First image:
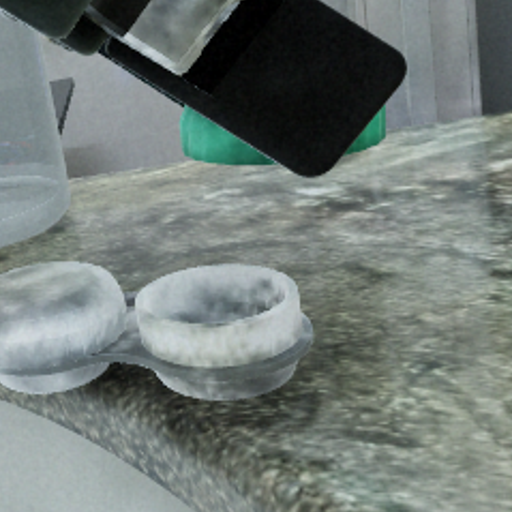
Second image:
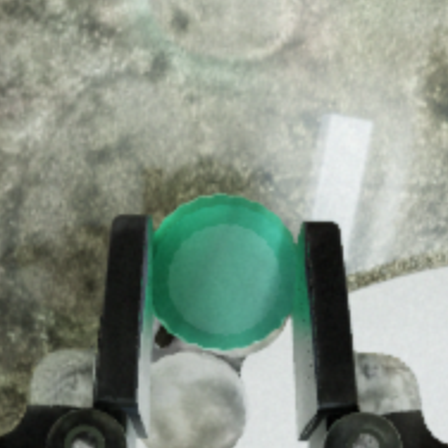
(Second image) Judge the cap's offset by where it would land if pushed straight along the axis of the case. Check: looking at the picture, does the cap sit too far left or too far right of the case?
Too far left

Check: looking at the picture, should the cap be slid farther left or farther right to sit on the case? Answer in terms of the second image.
Farther right

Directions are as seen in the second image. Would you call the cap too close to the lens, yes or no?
Yes

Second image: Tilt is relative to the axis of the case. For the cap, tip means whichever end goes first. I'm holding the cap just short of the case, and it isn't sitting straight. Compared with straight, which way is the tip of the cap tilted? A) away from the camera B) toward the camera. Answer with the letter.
A
